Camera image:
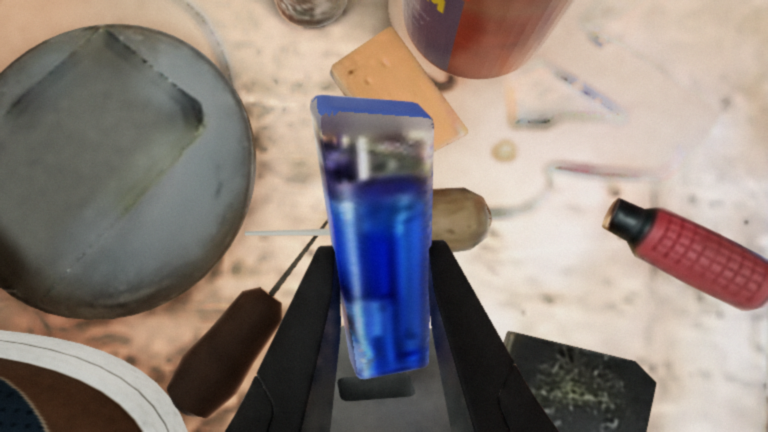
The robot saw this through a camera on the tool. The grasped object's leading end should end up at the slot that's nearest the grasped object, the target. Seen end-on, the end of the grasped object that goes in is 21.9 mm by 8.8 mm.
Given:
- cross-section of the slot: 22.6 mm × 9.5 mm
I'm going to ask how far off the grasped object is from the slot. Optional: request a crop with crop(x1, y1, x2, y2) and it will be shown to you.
crop(210, 22, 620, 432)
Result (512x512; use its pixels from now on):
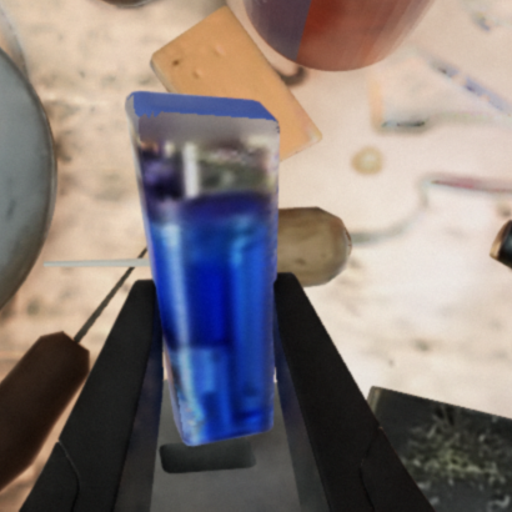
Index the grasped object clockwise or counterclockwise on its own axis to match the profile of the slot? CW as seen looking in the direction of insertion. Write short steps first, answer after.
Across its leading end, its midline runs from (178, 436) to (268, 418)
Matched to the slot, that would run from (177, 430) to (270, 423)
So it's rolled about 8° counterclockwise
Final answer: clockwise
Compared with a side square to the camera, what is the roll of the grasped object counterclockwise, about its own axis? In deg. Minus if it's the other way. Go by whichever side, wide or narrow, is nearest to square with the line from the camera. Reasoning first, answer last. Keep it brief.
Across its leading end, its midline runs from (178, 436) to (268, 418)
Square to the camera, that would run from (177, 430) to (270, 423)
So it's rolled about 8° counterclockwise
Final answer: 8
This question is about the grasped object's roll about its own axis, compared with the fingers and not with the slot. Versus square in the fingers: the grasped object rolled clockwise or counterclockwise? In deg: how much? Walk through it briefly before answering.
Across its leading end, its midline runs from (178, 436) to (268, 418)
Square in the fingers, that would run from (177, 429) to (270, 425)
So it's rolled about 10° counterclockwise
Final answer: counterclockwise, 10 degrees
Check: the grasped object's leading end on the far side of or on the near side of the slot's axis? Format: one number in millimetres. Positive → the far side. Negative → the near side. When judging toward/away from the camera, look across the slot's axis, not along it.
-0.5
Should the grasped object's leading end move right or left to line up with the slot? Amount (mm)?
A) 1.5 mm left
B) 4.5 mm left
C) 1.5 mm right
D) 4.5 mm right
B
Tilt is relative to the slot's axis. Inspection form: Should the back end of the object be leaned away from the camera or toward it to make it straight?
The back end should be leaned 12° away from the camera.
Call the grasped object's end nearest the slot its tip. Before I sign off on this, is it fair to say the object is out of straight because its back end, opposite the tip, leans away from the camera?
No
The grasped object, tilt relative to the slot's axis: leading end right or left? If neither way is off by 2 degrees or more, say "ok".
ok
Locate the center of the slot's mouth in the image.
(206, 455)
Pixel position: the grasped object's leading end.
(223, 427)
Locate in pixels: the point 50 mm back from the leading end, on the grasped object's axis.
(212, 258)
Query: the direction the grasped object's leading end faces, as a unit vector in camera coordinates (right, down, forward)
[0.05, 0.78, 0.63]
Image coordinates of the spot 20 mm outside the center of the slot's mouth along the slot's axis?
(199, 388)
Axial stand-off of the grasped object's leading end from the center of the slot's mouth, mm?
8.5 mm
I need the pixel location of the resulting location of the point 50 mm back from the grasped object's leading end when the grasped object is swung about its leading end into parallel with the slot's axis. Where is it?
(207, 229)
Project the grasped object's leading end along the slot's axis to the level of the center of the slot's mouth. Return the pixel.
(226, 455)
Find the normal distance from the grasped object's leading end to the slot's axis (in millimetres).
4.5 mm
